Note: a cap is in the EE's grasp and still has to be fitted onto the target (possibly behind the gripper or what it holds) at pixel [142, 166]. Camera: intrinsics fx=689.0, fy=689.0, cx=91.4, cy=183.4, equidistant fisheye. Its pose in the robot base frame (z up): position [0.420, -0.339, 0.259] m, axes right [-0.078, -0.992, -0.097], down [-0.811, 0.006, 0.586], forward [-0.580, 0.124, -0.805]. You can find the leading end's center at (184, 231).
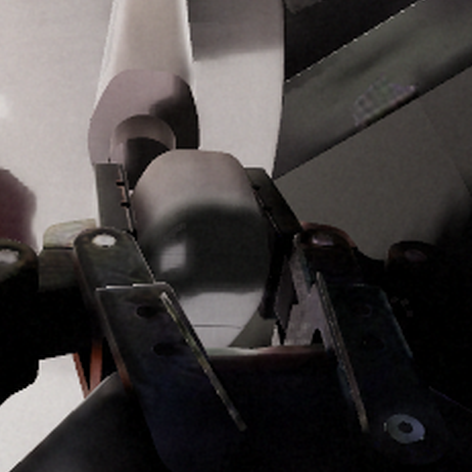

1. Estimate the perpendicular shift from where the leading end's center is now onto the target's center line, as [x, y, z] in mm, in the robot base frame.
[1.2, 11.1, 0.0]

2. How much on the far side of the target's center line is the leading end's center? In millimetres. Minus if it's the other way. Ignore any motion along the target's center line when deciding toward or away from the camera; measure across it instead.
0.8

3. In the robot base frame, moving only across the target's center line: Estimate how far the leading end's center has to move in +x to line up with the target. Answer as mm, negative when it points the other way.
1.2

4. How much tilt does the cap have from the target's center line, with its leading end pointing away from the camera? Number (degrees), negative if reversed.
1

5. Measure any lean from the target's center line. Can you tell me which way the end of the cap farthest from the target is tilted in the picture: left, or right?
Right

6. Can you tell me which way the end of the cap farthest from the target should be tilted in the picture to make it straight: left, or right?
Left

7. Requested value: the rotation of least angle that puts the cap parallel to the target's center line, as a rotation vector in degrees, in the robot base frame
[-8, -1, 0]

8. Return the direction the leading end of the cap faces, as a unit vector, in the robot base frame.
[-0.02, 0.13, -0.99]

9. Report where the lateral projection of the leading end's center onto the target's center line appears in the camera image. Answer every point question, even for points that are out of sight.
(137, 227)

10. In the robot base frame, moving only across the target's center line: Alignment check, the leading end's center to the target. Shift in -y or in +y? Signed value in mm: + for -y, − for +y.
-11.1

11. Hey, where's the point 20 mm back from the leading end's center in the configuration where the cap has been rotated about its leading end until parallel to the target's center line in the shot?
(185, 291)

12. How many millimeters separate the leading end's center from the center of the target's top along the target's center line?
25.5 mm

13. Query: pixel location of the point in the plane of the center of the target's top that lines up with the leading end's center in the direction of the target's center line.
(183, 169)

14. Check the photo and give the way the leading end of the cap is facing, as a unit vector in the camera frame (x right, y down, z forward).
[-0.03, -0.57, 0.82]
